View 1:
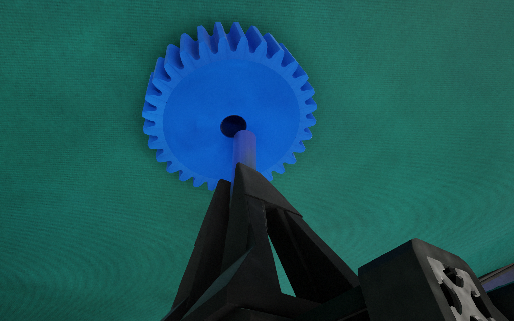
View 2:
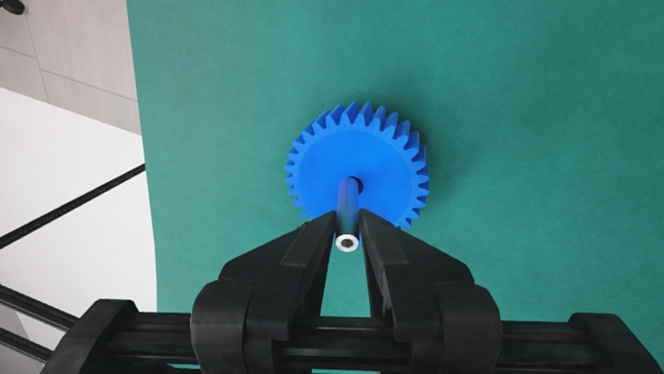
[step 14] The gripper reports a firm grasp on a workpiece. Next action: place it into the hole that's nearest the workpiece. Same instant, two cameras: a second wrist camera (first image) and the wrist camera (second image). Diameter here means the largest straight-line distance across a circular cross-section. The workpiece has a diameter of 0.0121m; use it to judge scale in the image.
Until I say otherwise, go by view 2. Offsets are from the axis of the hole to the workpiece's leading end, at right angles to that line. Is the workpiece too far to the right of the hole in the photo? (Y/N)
N
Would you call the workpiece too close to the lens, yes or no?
Yes
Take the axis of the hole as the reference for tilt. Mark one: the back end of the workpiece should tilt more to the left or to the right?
left
